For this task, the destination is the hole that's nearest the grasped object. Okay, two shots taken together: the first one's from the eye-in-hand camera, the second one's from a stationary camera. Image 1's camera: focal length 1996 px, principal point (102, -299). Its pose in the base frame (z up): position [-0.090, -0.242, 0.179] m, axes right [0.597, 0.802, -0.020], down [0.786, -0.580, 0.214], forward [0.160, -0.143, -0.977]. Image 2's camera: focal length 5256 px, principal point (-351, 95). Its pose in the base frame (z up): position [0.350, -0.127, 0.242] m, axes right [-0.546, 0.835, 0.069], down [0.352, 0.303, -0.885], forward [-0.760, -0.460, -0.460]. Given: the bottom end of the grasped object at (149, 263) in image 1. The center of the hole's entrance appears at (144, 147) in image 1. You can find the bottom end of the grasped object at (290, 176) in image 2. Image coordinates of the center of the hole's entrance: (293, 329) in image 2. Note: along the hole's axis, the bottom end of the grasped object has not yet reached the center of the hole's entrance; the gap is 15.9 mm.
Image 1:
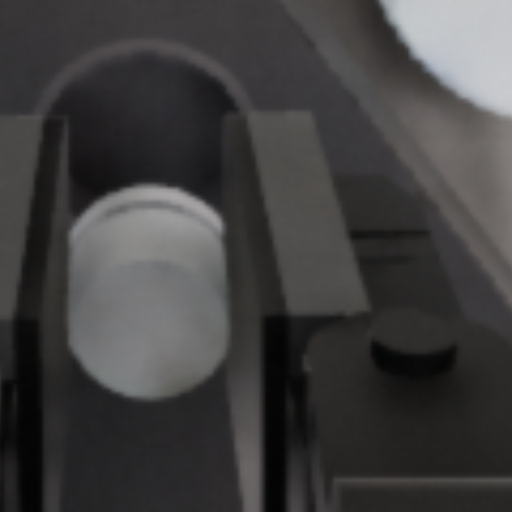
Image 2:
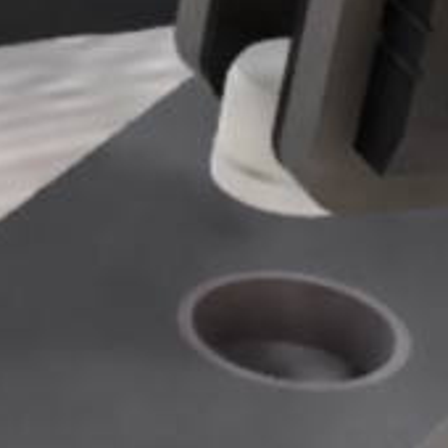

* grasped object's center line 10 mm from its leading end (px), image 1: (149, 328)
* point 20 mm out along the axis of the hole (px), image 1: (144, 257)
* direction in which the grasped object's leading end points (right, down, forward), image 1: [0.02, -0.22, 0.97]
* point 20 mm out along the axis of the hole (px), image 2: (322, 129)
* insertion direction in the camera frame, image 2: [-0.07, 0.89, 0.46]
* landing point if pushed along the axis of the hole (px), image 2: (268, 335)
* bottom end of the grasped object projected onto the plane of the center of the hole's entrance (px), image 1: (148, 176)
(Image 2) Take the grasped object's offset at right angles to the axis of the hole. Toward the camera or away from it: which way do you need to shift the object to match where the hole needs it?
Away
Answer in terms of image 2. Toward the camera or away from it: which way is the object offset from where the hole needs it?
Toward
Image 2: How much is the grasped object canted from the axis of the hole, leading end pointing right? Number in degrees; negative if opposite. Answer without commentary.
1
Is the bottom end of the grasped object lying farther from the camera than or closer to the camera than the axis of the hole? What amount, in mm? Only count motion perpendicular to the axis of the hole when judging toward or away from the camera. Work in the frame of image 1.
farther, 2.8 mm
